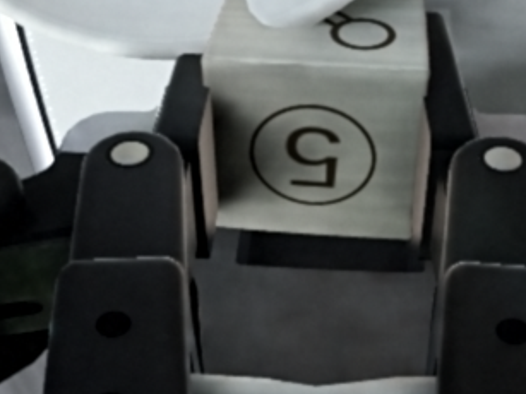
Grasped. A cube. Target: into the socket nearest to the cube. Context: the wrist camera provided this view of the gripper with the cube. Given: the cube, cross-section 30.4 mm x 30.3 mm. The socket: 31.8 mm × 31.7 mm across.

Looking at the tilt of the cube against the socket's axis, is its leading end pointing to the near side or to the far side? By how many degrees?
far side, 1°

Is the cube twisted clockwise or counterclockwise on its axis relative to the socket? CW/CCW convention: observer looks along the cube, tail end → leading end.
clockwise

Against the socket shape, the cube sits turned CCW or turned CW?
CW

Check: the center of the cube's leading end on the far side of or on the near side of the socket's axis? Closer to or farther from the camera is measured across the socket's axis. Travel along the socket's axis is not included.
near side

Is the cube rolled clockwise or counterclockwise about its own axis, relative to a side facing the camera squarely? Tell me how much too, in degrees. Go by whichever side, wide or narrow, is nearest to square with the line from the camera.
clockwise, 4°

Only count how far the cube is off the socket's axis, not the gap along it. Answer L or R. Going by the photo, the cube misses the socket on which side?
L

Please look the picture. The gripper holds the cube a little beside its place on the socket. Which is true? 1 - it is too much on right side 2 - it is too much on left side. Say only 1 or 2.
2

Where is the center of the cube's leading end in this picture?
[319, 174]

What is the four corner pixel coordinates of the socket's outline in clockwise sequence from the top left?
[252, 152], [413, 160], [425, 273], [234, 264]

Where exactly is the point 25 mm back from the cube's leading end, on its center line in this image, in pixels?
[322, 43]

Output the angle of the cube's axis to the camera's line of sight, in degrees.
51°

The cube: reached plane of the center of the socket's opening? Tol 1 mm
no

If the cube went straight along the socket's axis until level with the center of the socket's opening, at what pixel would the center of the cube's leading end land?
[316, 235]
